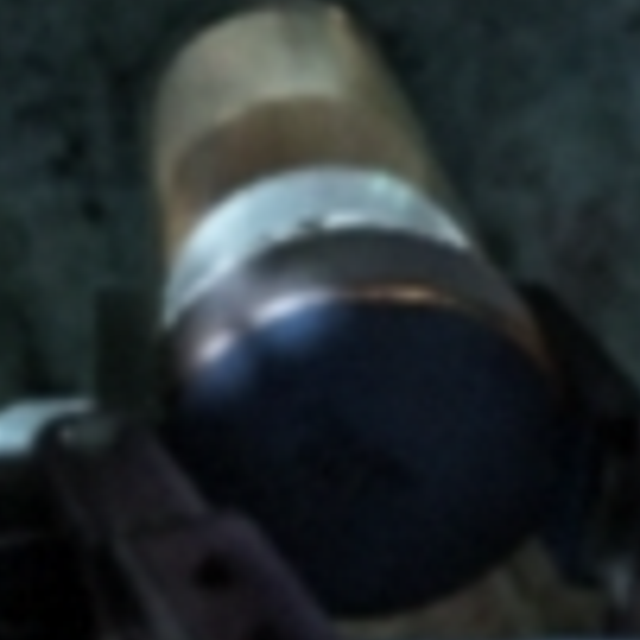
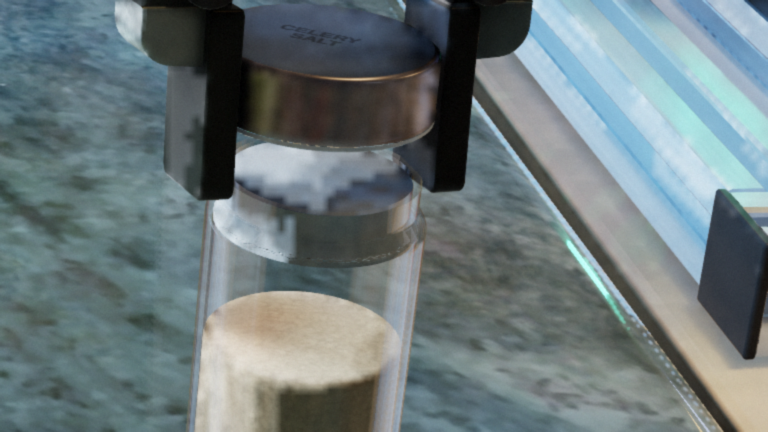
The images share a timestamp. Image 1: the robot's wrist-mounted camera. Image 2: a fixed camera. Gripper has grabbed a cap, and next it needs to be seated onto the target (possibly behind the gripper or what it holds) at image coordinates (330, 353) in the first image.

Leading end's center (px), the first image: [338, 396]
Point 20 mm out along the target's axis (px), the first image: [356, 448]
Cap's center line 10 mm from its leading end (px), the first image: [353, 444]
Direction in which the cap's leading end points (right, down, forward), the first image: [0.03, -0.49, 0.87]
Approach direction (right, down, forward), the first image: [0.04, -0.52, 0.85]
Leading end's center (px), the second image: [318, 109]
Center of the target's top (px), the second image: [321, 170]
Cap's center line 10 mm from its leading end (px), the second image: [323, 61]
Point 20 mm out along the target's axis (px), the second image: [331, 76]
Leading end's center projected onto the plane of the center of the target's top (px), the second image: [312, 167]
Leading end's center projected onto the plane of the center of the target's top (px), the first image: [323, 340]
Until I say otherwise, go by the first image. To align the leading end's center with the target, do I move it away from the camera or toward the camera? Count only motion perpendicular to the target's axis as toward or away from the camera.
Away
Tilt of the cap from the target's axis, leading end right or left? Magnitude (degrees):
1 degree left
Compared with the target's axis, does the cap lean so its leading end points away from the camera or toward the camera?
Away
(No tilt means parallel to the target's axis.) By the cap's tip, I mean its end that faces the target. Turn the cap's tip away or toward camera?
toward
